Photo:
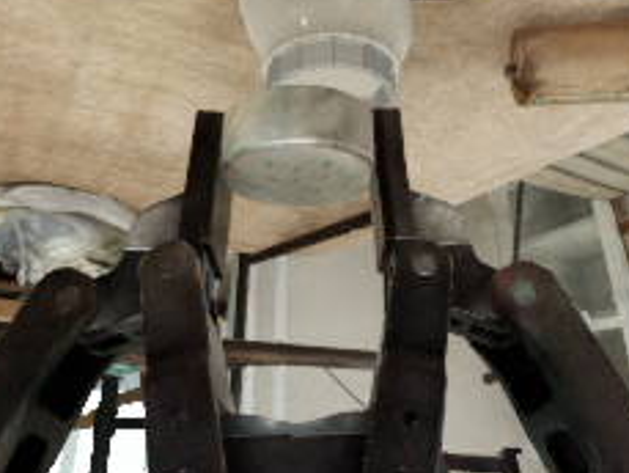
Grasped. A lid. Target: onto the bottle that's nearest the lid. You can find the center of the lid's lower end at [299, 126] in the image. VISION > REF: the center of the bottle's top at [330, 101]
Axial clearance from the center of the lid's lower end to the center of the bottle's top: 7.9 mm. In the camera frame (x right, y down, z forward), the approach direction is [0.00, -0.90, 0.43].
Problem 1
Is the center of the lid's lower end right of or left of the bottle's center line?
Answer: Left
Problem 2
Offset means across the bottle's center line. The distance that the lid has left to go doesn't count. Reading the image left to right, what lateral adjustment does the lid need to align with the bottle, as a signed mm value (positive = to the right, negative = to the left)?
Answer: +9 mm
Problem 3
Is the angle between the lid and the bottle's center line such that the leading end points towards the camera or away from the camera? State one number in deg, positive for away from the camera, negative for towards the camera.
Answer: 2
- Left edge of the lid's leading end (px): [221, 127]
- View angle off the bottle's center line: 59°
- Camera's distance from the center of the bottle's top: 15.1 cm
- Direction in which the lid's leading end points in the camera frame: [-0.02, -0.88, 0.47]
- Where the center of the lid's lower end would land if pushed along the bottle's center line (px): [299, 100]
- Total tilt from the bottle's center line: 2°
